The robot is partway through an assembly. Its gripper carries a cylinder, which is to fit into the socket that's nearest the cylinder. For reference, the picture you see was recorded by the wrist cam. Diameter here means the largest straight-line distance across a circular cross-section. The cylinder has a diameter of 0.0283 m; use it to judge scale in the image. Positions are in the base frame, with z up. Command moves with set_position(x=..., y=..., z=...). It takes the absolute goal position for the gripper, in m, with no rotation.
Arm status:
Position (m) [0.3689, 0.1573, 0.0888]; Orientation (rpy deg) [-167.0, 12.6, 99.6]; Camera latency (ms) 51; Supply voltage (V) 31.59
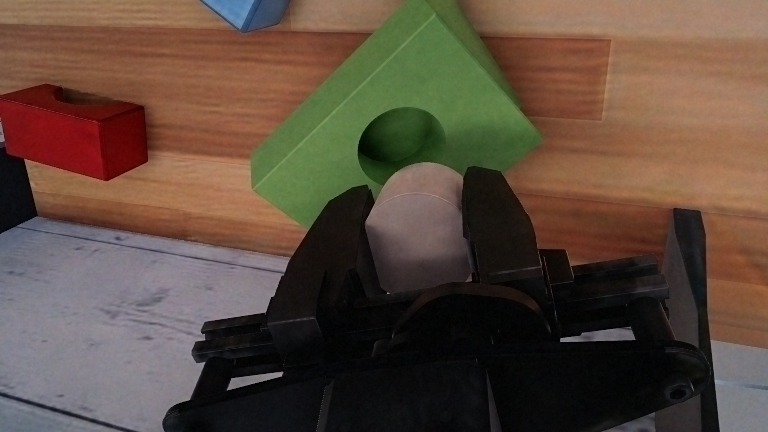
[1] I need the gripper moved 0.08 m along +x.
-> set_position(x=0.4489, y=0.1573, z=0.0888)
